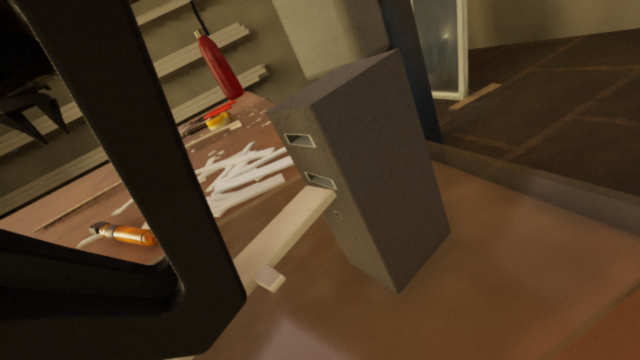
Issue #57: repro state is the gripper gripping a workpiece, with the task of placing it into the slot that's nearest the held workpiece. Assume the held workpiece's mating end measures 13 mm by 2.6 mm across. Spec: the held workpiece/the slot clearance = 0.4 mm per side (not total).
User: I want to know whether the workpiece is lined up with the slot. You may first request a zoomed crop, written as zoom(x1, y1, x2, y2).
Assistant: zoom(180, 80, 390, 290)
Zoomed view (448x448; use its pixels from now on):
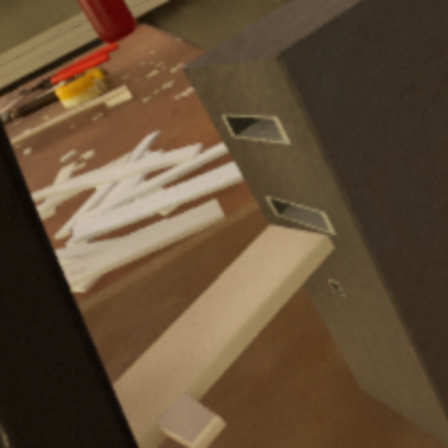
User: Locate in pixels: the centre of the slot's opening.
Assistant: (298, 213)
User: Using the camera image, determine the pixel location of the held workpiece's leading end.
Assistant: (301, 234)
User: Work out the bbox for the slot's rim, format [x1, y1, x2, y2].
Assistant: [268, 197, 330, 232]
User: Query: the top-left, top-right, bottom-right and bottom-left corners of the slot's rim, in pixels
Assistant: (268, 197), (320, 212), (330, 232), (278, 215)
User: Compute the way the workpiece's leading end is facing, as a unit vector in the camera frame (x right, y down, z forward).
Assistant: [0.63, -0.66, 0.41]
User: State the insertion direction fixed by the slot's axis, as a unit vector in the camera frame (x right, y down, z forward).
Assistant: [0.73, -0.58, 0.37]
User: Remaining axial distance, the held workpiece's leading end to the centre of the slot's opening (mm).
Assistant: 1.2 mm
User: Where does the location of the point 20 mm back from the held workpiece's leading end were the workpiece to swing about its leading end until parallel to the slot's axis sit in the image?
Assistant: (192, 324)
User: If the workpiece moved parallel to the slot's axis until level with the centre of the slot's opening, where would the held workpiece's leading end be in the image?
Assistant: (307, 229)
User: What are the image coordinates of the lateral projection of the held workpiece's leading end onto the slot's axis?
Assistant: (291, 218)
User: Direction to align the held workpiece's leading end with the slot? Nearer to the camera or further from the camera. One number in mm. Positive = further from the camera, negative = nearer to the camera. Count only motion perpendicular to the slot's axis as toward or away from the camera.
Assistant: -1.1
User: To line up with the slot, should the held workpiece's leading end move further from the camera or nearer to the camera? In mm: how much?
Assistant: 1.1 mm nearer
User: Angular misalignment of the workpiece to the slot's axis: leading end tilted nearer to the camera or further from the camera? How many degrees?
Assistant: 2.8 deg further
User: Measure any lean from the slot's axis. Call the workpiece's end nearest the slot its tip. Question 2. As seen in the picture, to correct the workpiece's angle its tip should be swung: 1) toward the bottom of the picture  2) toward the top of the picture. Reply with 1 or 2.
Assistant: 1
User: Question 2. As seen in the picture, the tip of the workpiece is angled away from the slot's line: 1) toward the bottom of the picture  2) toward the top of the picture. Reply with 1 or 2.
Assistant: 2
